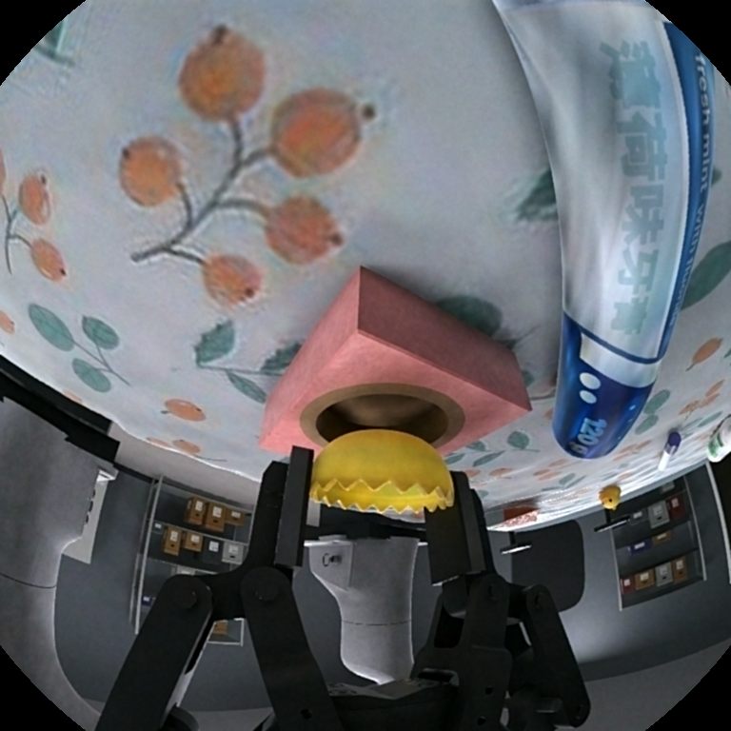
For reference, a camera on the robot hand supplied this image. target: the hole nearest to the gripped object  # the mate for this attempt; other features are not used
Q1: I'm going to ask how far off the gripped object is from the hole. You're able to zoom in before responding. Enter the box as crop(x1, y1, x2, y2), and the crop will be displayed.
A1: crop(220, 320, 480, 580)
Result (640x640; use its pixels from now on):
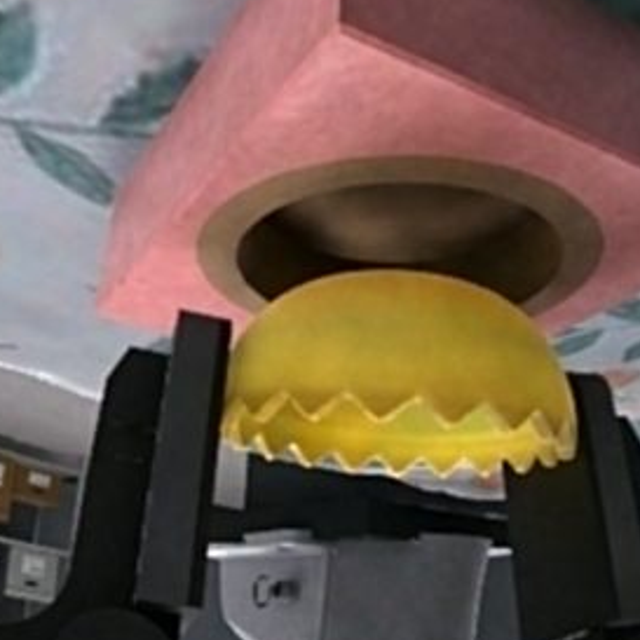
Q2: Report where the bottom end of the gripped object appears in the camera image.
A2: (401, 300)
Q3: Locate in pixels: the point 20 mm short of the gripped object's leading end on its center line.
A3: (391, 443)
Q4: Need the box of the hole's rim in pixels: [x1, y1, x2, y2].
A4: [235, 182, 563, 330]
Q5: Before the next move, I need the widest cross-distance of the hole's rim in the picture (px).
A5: 327 px
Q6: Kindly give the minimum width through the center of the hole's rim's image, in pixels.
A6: 148 px
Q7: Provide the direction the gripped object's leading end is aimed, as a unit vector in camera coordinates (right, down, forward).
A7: [0.08, -0.83, 0.55]
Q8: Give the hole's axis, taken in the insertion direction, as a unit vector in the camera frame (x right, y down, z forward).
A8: [0.01, -0.79, 0.61]
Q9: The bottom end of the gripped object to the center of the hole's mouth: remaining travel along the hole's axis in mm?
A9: 4.8 mm
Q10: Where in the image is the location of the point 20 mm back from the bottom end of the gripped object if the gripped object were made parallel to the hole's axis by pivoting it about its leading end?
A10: (402, 441)
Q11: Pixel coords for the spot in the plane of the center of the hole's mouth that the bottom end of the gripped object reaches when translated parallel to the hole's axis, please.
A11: (400, 269)
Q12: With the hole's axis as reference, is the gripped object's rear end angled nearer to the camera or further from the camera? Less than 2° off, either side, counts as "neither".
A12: Further
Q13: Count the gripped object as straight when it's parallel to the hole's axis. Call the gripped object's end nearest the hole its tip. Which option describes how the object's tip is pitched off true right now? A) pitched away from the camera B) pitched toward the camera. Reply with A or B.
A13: B
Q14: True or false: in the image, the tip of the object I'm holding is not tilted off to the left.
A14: True
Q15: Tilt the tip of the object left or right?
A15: Left
